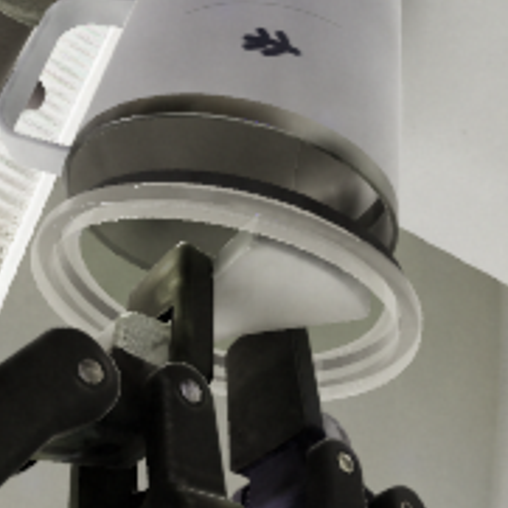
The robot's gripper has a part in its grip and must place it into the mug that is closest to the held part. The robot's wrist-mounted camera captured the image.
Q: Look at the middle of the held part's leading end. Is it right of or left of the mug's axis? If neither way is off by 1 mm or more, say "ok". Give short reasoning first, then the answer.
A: Leading end at (227, 286), mug at (224, 227)
Gap along the axis ≈ 18.6 mm
Pushed straight in, it lands at (242, 220)
Its miss has a component of 15.8 px right
Scale that way ≈ 3.94 px/mm
Offset = 15.8 / 3.94 = 4.0 mm
Final answer: right
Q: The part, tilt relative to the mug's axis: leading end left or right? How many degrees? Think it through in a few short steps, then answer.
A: Leading end at (227, 286)
10 mm back along its center line: (217, 323)
If it were straight, that would be at (218, 324)
The difference has a component of 1.5 px left
At about 4.4 px/mm, that's 1.5 / 4.4 = 0.3 mm
Its rear end leans asin(0.3 / 10) = 2° that way, so its leading end points right
Final answer: 2 degrees right
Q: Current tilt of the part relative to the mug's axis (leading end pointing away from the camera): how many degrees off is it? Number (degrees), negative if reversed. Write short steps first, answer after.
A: Leading end at (227, 286)
10 mm back along its center line: (217, 323)
If it were straight, that would be at (218, 324)
The difference has a component of 1.3 px toward the camera
At about 1.55 px/mm, that's 1.3 / 1.55 = 0.8 mm
Its rear end leans asin(0.8 / 10) = 5° that way, so its leading end points away from the camera
Final answer: 5
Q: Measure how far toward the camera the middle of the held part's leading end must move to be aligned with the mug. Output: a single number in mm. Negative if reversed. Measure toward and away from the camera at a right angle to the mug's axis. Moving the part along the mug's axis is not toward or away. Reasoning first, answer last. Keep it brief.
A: Leading end at (227, 286), mug at (224, 227)
Gap along the axis ≈ 18.6 mm
Pushed straight in, it lands at (242, 220)
Its miss has a component of 10.5 px toward the camera
Scale that way ≈ 1.96 px/mm
Offset = 10.5 / 1.96 = 5.4 mm
Final answer: -5.4
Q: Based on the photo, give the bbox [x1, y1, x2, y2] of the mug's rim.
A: [67, 119, 391, 299]
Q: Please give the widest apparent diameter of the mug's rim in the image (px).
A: 332
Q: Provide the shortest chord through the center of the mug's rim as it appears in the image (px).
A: 169
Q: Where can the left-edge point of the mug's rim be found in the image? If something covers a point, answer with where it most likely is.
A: (67, 189)
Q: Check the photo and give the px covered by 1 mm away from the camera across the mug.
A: 1.9
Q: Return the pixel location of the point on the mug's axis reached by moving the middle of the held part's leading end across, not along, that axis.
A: (209, 291)
